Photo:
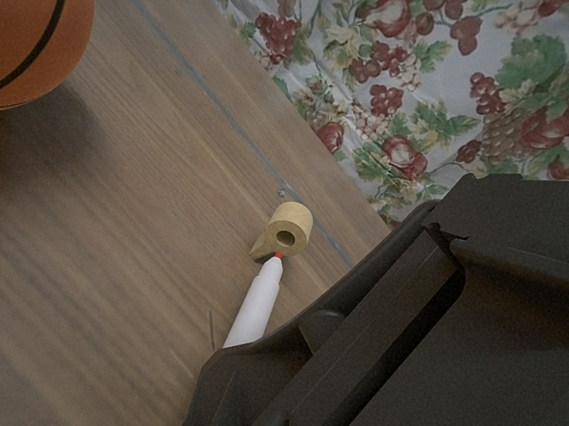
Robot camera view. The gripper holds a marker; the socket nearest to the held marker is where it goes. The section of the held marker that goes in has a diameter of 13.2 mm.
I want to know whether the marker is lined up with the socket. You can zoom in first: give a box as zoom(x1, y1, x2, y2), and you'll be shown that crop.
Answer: zoom(230, 220, 340, 330)
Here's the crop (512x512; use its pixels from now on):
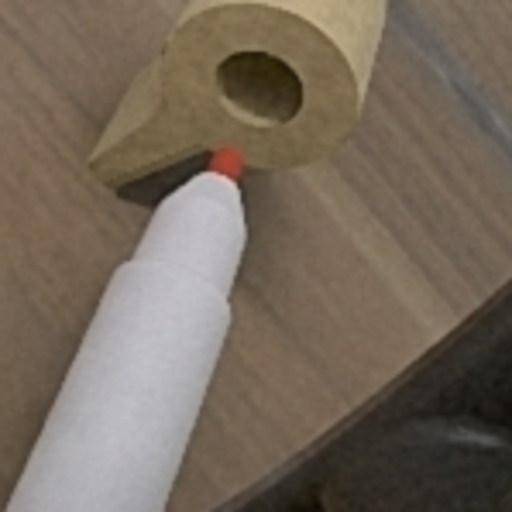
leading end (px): (233, 147)
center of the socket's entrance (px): (258, 89)
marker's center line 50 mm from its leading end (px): (105, 460)
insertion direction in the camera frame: [0.23, -0.49, 0.84]
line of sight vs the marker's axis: 51 degrees
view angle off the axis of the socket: 38 degrees
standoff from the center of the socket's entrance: 12.1 mm
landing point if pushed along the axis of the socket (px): (252, 99)
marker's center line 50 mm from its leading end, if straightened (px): (122, 424)
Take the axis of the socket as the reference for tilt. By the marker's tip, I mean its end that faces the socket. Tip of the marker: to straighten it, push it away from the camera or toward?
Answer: Away
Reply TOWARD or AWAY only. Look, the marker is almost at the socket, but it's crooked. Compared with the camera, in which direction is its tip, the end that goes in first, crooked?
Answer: TOWARD
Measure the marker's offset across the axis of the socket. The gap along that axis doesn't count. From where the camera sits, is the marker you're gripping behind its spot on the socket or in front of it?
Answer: Behind
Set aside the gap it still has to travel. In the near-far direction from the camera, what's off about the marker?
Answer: It's too far from the camera.
